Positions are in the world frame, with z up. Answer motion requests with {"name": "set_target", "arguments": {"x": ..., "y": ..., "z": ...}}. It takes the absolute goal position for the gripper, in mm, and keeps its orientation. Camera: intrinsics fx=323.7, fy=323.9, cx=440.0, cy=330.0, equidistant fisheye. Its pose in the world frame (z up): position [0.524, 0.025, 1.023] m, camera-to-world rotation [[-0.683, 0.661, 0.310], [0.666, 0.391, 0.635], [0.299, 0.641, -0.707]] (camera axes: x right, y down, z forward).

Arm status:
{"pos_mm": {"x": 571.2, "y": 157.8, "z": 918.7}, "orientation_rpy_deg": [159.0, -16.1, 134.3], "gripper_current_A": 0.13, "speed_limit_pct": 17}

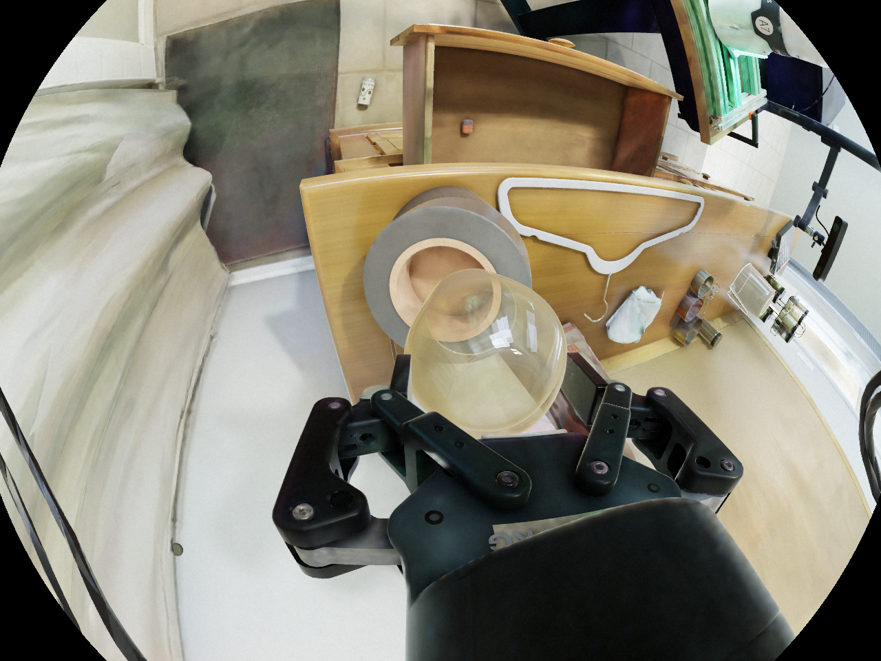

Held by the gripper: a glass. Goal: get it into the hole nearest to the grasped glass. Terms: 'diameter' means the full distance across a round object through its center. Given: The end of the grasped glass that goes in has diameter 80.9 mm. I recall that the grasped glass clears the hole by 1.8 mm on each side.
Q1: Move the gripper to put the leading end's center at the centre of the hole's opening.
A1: {"name": "set_target", "arguments": {"x": 583.6, "y": 159.2, "z": 875.6}}
